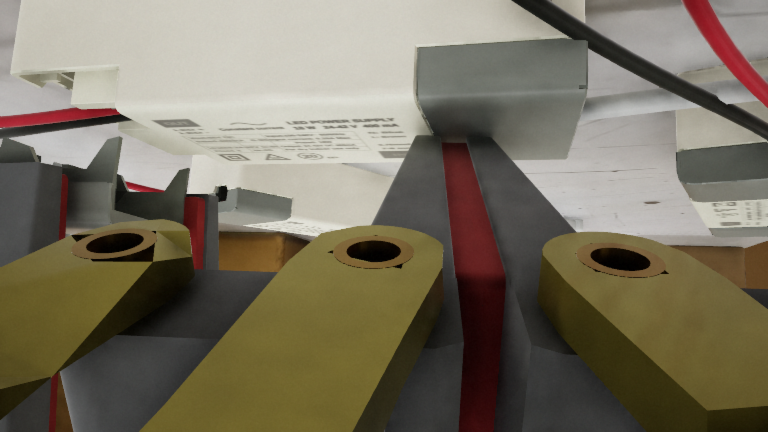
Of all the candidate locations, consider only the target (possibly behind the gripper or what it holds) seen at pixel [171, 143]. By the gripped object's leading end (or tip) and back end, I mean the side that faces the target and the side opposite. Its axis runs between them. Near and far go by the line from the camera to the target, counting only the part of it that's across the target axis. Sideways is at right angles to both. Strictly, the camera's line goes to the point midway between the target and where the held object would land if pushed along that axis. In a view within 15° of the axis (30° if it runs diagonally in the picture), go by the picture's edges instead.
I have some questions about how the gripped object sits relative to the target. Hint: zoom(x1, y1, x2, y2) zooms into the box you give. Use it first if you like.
zoom(0, 20, 320, 340)
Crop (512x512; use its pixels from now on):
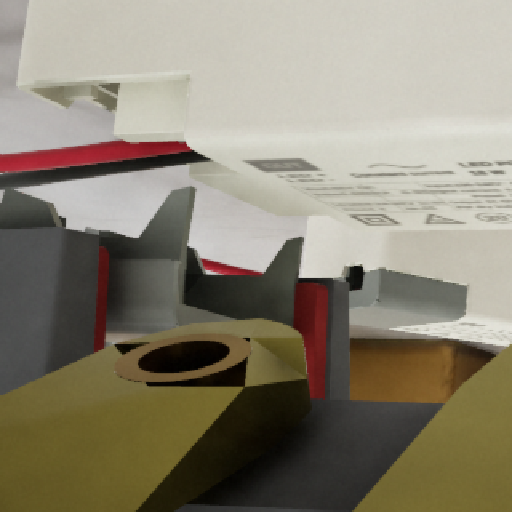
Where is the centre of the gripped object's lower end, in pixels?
[176, 213]
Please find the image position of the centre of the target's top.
[274, 197]
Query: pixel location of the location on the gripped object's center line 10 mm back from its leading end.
[170, 287]
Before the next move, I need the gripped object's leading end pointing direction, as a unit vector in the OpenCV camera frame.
[0.03, -1.00, 0.08]
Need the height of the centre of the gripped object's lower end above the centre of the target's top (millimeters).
3.6
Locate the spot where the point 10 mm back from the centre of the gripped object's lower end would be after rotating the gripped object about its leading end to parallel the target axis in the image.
[167, 286]
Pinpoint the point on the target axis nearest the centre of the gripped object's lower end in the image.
[271, 223]
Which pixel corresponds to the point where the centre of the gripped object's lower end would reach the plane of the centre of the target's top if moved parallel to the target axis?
[179, 187]
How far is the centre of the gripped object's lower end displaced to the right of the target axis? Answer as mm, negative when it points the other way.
-12.0
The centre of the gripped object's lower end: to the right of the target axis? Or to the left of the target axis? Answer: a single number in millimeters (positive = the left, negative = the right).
12.0
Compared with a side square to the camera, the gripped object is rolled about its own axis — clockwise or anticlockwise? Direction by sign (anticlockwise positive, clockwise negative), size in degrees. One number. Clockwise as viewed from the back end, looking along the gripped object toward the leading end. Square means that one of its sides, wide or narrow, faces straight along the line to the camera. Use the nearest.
28
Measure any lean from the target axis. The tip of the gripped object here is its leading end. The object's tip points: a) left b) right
a
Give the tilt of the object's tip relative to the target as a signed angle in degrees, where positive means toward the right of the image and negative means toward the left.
-2°
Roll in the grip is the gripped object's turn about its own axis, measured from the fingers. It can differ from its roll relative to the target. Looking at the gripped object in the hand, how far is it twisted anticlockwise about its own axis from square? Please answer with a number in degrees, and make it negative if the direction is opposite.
-13
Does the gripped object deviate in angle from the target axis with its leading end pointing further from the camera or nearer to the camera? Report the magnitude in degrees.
3° nearer
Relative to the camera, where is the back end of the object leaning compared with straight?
Away from the camera
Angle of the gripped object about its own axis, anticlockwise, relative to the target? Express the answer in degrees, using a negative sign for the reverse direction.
-12
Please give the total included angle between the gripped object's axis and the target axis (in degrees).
4
